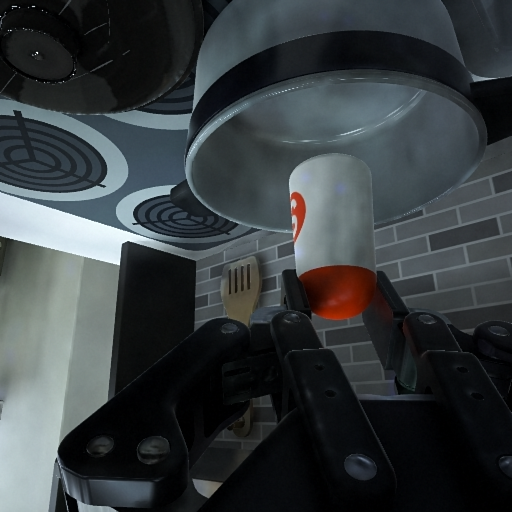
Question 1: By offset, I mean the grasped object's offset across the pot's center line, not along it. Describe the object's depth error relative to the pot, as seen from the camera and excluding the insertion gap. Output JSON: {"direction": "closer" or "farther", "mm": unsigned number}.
{"direction": "closer", "mm": 8.8}
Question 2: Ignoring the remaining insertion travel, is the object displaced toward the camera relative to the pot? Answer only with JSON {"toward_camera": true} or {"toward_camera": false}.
{"toward_camera": true}
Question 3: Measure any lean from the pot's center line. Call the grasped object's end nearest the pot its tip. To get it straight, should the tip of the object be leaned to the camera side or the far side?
Lean it 5° to the camera side.
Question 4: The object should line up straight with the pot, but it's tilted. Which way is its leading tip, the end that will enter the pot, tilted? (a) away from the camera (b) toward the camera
a
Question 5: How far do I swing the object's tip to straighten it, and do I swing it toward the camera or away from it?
5°, toward the camera
